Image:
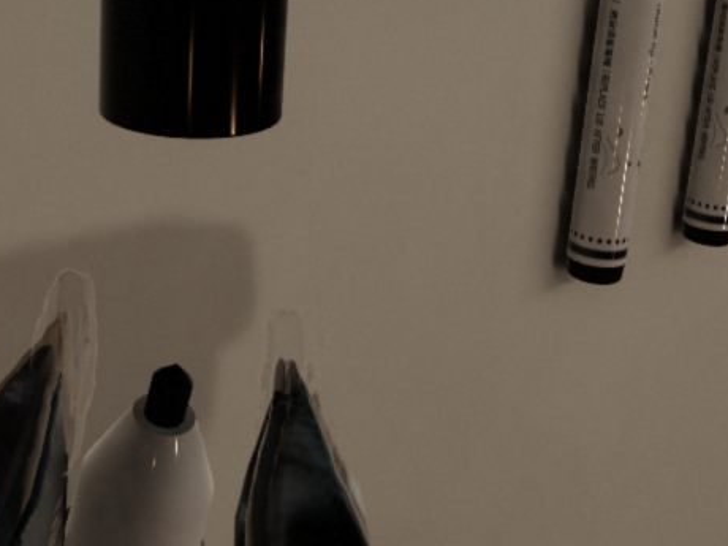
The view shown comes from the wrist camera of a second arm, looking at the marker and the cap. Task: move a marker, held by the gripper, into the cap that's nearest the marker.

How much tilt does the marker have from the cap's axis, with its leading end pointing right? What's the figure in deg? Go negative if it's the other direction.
10
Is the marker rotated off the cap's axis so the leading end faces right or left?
Right
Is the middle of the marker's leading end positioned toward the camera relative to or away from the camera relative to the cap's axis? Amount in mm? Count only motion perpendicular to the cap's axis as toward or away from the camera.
6.1 mm away
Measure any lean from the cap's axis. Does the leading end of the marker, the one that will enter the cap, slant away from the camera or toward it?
toward
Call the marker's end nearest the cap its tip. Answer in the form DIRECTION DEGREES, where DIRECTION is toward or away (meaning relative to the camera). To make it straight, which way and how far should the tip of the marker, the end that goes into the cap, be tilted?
away 11
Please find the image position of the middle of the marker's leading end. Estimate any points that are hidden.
[177, 363]
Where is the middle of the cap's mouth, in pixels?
[190, 112]
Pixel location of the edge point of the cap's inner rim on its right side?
[272, 115]
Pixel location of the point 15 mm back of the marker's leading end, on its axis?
[145, 485]
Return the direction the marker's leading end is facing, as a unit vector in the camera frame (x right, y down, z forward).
[0.24, -0.88, -0.42]
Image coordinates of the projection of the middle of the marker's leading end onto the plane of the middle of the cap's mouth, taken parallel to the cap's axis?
[186, 93]
